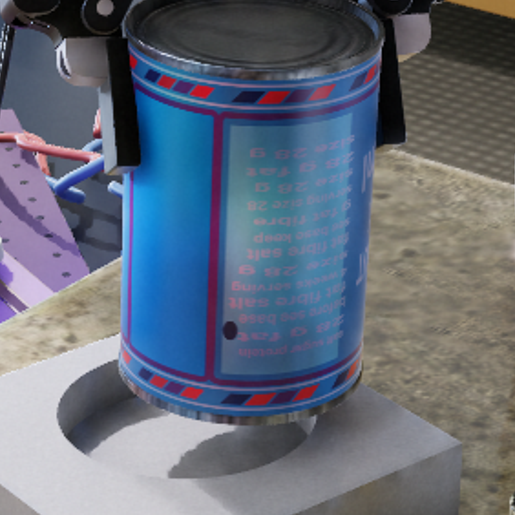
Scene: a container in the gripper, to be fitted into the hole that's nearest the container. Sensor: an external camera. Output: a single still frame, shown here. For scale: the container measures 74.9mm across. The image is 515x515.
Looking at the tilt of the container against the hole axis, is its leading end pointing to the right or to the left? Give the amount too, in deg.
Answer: 2° left
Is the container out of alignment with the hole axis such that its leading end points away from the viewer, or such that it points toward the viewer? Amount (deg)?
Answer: 1° toward
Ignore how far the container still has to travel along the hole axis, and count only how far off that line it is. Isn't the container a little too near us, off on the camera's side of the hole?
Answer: No
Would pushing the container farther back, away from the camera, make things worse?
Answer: Yes
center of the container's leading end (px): [240, 366]
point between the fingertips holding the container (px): [258, 187]
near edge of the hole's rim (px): [185, 478]
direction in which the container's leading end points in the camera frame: [-0.03, 0.91, 0.41]
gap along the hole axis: 12.9 mm
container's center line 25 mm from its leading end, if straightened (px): [240, 293]
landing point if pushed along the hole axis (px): [240, 403]
